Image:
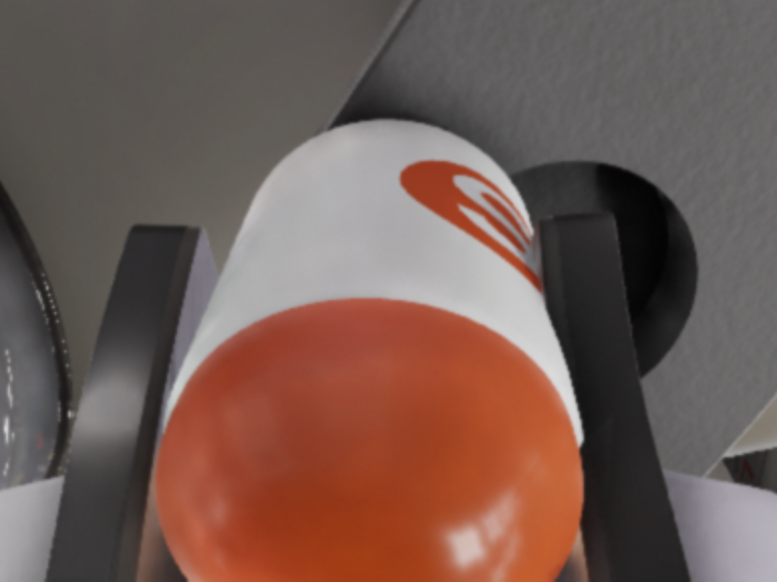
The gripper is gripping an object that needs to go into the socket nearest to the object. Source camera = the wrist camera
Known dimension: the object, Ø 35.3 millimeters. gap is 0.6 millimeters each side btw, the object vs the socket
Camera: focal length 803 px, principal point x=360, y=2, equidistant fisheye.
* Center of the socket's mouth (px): x=563, y=295
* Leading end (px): x=387, y=255
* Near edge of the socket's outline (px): x=542, y=164
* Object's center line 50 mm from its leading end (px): x=366, y=518
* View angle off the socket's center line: 28.7 degrees
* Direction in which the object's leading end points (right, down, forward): [0.06, -0.05, 1.00]
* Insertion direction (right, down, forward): [0.06, -0.10, 0.99]
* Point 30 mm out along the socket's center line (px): x=616, y=430
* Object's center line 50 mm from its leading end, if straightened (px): x=368, y=540
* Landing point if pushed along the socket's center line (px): x=388, y=252
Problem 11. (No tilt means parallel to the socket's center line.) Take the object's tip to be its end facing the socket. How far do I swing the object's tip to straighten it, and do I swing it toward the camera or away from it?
2.4°, toward the camera
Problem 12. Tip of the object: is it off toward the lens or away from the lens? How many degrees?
Away from the lens, 2.4°
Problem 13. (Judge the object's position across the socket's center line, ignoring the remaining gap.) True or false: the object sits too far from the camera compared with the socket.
False
